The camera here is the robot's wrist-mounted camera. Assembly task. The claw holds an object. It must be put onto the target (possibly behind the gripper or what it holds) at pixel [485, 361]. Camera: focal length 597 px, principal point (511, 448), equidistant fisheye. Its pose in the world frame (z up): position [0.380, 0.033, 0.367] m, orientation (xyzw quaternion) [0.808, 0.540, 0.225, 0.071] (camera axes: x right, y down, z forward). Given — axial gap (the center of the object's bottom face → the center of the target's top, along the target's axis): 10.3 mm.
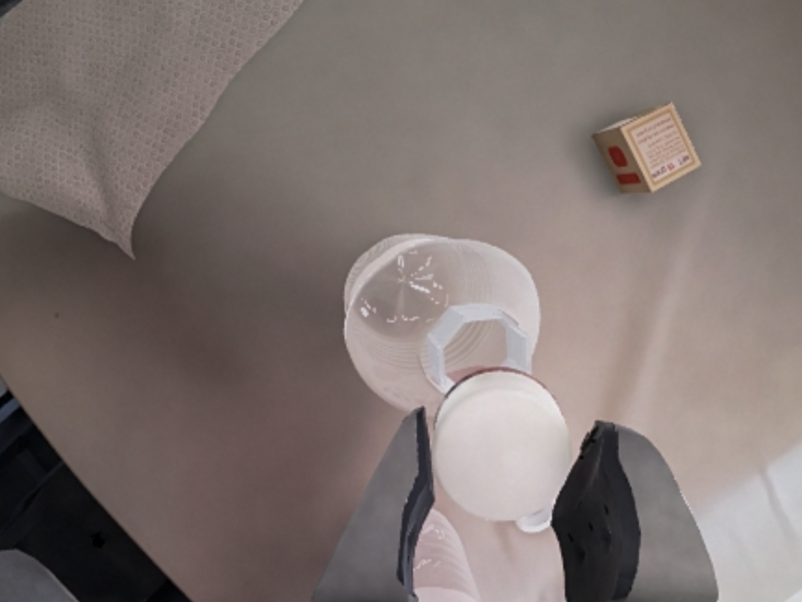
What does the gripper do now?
Tilt the object's back end 14° right and 6° toward the bottom of the picture, pivoting on its leading end. Move the object 0.0006 m left and 0.0156 m toward the top of the picture. Then guide it straight on.

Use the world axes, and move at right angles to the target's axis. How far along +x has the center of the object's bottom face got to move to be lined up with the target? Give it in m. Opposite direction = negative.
-0.0149

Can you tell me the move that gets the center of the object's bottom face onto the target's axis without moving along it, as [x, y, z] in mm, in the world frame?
[-14.9, 4.6, 0.0]

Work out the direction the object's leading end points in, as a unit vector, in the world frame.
[0.18, 0.20, -0.96]

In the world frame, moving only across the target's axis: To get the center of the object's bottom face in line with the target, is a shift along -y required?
No
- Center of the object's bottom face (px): (499, 431)
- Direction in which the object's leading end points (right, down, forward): [-0.04, -0.27, 0.96]
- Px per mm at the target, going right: 3.8
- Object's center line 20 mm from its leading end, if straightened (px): (524, 462)
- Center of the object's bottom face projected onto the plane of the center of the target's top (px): (488, 418)
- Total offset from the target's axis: 0.0156 m
